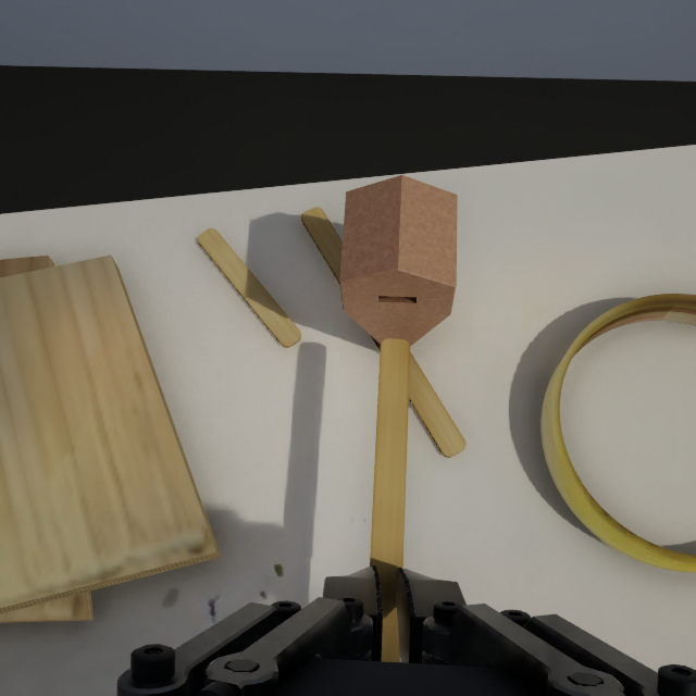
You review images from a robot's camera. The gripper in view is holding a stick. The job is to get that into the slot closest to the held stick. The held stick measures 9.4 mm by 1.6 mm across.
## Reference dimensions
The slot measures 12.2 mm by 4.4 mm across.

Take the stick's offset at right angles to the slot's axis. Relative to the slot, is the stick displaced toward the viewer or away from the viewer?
Away from the viewer
